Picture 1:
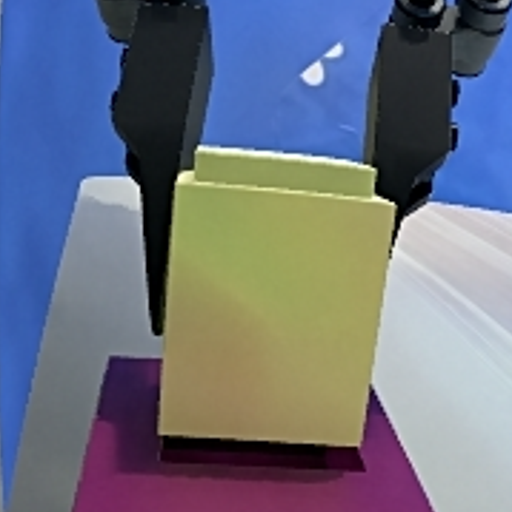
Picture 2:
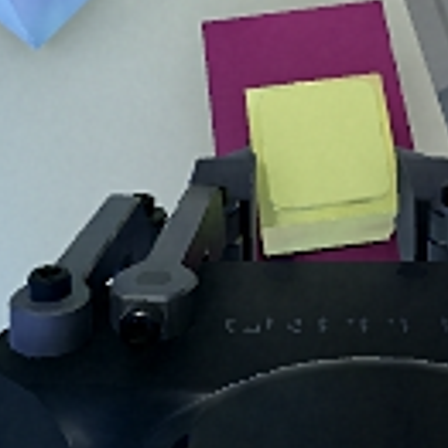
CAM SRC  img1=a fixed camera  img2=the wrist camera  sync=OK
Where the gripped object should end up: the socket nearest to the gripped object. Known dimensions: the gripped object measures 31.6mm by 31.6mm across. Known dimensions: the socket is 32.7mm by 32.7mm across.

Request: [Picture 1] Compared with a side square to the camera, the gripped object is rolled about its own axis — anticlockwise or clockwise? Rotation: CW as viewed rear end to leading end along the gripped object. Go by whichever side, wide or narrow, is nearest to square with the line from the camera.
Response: Anticlockwise
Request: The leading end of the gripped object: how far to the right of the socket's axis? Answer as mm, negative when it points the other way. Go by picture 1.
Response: -0.7
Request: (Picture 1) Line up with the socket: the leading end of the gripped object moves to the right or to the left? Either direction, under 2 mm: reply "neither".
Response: neither
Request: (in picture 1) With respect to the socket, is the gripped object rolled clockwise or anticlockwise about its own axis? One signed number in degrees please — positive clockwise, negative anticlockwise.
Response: 1
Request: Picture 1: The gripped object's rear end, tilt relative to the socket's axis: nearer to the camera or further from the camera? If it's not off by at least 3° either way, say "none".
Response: Further
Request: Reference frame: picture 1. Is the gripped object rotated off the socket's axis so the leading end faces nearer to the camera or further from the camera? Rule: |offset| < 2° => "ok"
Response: Nearer
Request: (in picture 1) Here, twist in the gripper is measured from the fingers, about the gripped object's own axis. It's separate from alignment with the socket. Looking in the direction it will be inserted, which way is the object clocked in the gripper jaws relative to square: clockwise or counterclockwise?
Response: Counterclockwise
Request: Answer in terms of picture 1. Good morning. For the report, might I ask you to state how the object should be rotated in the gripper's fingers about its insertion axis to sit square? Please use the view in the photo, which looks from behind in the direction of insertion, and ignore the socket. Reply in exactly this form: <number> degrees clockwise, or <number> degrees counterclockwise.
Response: 7 degrees clockwise
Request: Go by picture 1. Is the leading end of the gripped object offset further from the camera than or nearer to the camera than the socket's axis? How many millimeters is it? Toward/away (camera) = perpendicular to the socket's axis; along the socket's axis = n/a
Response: 0.1 mm nearer
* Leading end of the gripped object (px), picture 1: [254, 406]
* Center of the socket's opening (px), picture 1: [256, 421]
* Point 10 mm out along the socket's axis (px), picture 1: [262, 368]
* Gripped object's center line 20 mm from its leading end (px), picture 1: [265, 293]
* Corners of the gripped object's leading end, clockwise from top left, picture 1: [165, 373], [330, 384], [361, 447], [157, 435]
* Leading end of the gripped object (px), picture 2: [318, 185]
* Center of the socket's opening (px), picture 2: [315, 188]
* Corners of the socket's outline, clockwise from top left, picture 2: [246, 138], [365, 122], [388, 242], [261, 261]
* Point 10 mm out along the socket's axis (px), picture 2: [315, 177]
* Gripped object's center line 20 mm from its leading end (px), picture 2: [320, 166]
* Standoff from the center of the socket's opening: 2.8 mm
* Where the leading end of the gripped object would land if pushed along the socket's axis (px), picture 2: [317, 188]
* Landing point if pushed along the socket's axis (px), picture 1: [252, 421]
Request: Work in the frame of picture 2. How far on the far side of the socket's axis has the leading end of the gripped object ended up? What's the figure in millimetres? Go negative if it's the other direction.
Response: 0.2
